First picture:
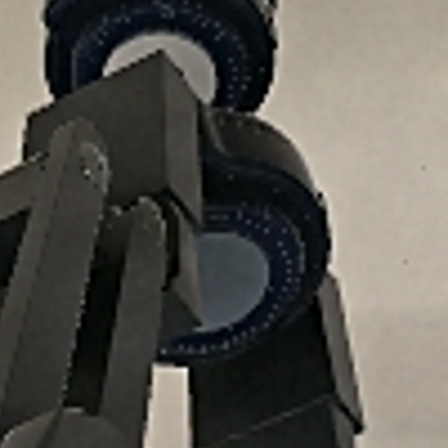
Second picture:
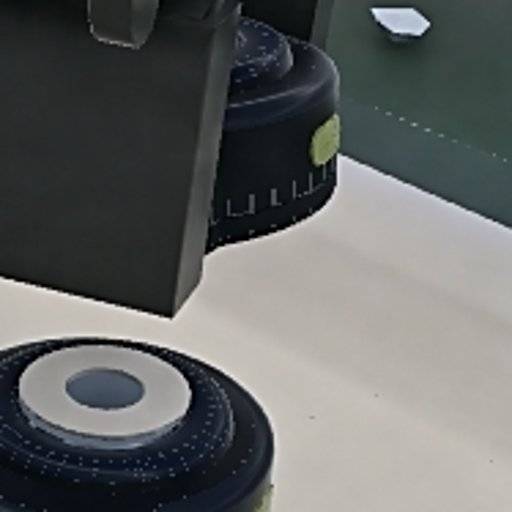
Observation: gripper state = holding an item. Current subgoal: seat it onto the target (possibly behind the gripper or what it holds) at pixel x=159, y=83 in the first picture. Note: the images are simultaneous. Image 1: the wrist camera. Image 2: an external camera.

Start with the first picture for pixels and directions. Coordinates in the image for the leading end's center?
(184, 204)

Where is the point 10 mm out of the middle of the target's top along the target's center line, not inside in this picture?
(160, 135)

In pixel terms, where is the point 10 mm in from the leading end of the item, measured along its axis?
(199, 264)

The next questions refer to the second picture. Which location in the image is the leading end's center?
(151, 192)

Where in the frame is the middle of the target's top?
(104, 386)

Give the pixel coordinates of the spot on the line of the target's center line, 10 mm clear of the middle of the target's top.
(112, 279)

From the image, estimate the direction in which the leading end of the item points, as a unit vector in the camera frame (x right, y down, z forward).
[0.05, 0.90, 0.44]

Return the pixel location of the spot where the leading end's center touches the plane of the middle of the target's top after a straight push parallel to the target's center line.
(138, 350)

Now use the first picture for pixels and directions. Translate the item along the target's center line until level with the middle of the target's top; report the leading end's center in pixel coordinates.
(181, 124)

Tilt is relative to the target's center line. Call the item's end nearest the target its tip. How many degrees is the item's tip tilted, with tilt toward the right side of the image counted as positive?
-8°

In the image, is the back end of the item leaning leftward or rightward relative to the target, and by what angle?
Rightward, 8°

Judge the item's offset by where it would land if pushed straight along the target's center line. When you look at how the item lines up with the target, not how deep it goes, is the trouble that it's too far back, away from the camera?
Yes

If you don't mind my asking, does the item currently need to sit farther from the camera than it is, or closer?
closer

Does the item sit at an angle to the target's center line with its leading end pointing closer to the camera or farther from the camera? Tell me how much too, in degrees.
1 degree farther

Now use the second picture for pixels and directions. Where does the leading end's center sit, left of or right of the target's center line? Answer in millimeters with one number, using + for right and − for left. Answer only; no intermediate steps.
2.6

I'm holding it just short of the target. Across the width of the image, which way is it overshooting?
To the right.

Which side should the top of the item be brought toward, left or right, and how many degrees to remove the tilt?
Right, 6°

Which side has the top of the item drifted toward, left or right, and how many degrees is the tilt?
Left, 6°
